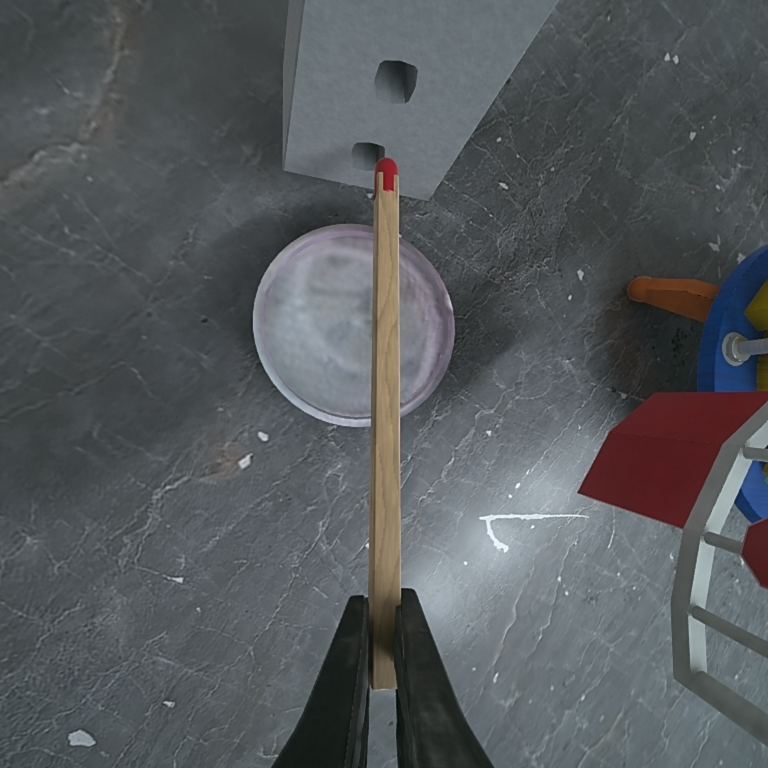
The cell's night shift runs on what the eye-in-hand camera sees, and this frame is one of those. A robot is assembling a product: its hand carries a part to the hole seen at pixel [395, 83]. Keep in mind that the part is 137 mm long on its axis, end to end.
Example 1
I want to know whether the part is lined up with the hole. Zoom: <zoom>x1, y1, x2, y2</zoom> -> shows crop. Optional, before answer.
<zoom>300, 0, 590, 290</zoom>
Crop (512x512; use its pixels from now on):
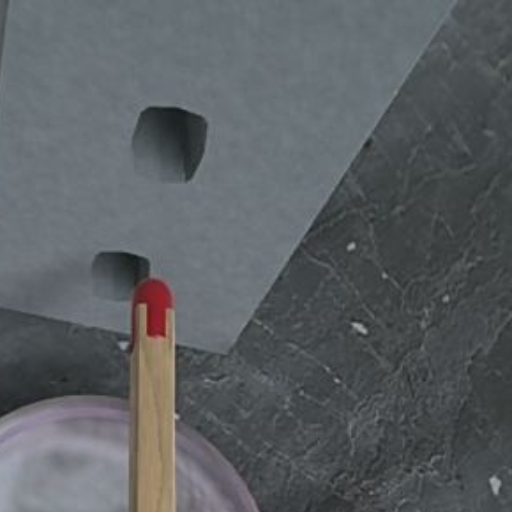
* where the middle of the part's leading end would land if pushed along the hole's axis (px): (146, 201)
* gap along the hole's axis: 1.8 cm
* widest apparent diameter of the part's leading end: 33 px
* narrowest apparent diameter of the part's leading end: 28 px
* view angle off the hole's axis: 38 degrees
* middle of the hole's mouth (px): (168, 146)
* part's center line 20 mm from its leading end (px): (151, 383)
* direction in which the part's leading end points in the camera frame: [0.01, -0.97, 0.26]
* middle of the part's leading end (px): (152, 285)
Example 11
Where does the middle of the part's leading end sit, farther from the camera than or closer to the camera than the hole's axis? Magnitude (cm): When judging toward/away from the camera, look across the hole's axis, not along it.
0.9 cm farther
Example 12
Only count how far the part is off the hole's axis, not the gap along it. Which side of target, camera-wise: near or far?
Far.
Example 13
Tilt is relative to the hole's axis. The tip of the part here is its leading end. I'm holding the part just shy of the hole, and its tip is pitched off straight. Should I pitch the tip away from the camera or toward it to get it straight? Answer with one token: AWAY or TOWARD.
TOWARD
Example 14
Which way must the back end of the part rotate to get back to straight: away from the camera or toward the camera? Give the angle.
Away from the camera, 2°
